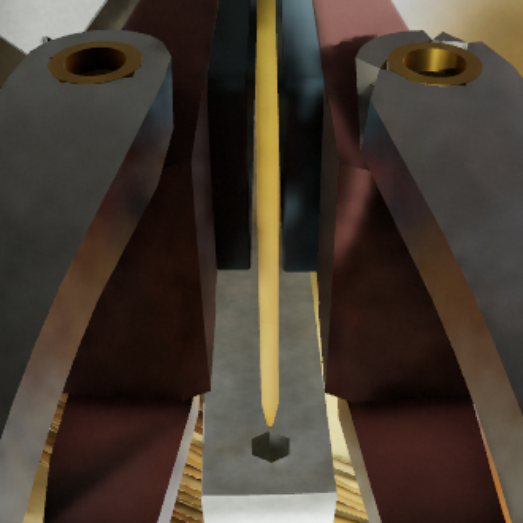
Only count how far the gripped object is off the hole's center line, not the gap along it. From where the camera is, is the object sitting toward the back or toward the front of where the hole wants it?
back

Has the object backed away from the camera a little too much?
Yes

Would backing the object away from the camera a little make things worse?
Yes
